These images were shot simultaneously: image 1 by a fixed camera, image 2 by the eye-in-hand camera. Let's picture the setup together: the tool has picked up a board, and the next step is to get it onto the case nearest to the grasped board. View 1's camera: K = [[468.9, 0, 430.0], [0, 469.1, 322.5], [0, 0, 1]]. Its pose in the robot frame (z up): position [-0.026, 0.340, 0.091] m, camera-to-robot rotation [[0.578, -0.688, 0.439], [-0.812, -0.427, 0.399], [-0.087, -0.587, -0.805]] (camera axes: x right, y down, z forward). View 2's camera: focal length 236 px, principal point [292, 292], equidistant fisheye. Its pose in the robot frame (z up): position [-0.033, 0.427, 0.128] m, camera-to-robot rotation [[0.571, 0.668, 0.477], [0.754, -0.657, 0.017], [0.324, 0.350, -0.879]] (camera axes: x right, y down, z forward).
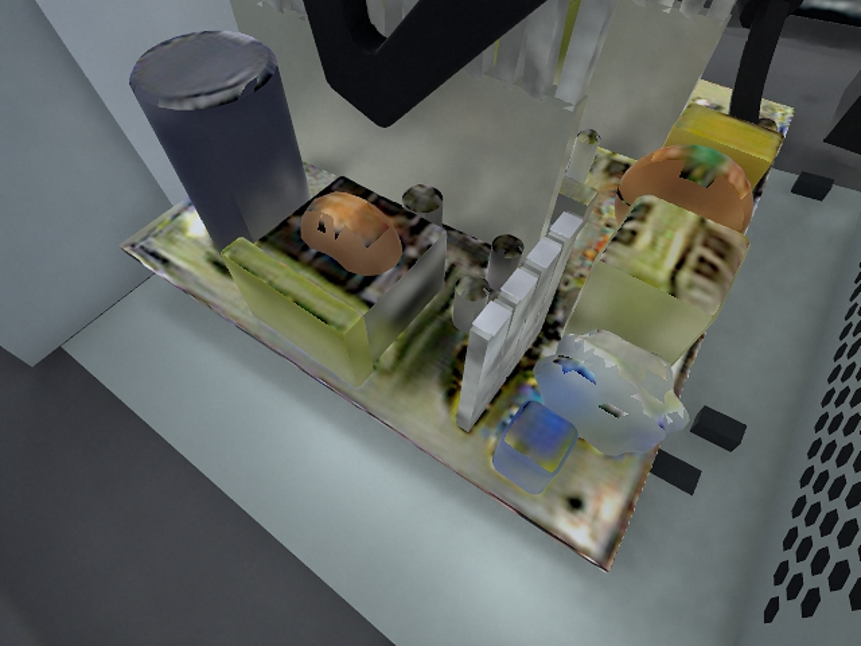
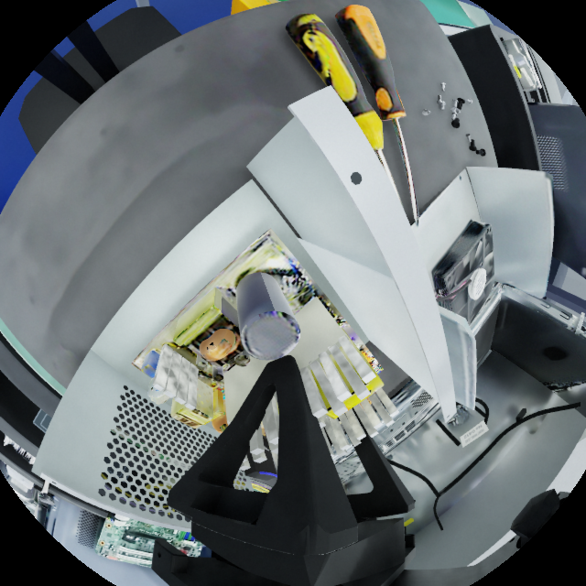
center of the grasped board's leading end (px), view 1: [502, 173]
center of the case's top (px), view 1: [474, 267]
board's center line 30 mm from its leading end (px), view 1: [523, 48]
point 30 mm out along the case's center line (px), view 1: [473, 158]
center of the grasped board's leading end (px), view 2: [273, 372]
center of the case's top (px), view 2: [239, 350]
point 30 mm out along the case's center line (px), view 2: [247, 383]
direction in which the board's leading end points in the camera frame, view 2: [-0.26, -0.43, 0.86]
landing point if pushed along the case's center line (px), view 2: [269, 363]
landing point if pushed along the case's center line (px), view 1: [500, 205]
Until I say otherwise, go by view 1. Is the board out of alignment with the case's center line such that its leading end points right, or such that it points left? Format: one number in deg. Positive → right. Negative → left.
-5.9
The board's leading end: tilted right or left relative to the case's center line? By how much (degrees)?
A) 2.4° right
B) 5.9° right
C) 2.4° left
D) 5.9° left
D
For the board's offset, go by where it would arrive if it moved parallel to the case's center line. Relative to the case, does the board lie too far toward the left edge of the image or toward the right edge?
It lies too far toward the right edge.
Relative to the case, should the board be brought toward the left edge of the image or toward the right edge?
It should be brought toward the left edge.
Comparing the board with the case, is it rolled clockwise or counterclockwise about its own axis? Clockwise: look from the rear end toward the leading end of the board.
counterclockwise
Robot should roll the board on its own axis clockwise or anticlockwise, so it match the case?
clockwise
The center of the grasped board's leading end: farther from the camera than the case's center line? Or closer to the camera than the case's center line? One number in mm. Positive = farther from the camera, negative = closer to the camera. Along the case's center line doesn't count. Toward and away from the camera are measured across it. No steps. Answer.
+22
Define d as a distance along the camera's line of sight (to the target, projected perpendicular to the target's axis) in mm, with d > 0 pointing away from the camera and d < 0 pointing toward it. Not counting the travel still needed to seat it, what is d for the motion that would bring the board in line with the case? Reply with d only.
-22
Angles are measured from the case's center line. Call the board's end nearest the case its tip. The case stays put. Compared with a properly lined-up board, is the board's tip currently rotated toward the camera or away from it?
The tip is rotated 2.0° away from the camera.
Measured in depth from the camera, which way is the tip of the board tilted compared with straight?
Away from the camera
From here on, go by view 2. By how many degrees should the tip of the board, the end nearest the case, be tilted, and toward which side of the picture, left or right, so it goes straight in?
4.8° to the left
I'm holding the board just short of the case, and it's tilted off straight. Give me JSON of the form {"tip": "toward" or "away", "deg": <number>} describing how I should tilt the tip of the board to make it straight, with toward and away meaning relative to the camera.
{"tip": "away", "deg": 3.9}
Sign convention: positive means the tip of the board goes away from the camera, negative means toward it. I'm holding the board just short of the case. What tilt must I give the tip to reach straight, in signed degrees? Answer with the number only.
3.9
